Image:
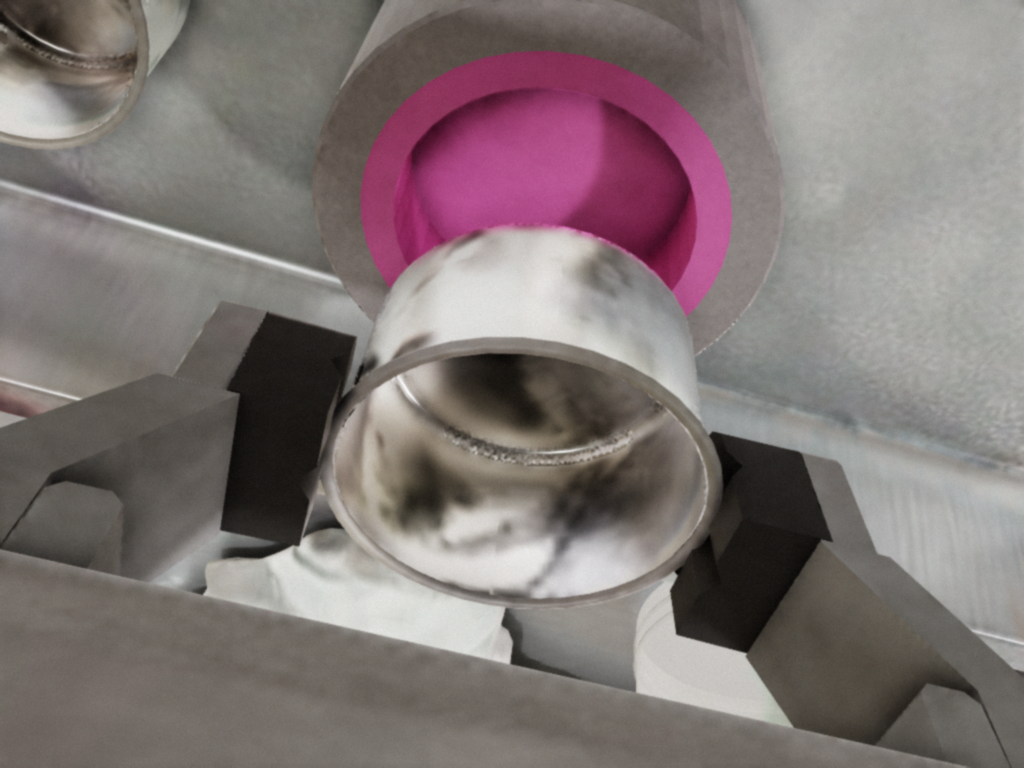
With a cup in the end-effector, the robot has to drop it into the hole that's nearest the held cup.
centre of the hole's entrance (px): (542, 230)
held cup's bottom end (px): (533, 349)
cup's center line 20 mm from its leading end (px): (520, 468)
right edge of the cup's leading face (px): (687, 368)
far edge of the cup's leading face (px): (519, 453)
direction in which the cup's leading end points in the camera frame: [0.09, -0.68, 0.73]
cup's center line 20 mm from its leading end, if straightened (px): (518, 470)
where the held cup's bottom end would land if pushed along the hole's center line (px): (545, 250)
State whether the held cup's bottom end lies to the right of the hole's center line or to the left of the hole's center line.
right
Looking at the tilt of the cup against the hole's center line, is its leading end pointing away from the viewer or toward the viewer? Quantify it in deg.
away, 1°
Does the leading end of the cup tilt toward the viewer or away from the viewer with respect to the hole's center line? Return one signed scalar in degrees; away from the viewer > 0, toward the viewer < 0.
1
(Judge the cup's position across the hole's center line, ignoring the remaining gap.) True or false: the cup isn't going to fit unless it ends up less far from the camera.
True
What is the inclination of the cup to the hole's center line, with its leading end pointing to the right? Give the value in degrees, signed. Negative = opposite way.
-1
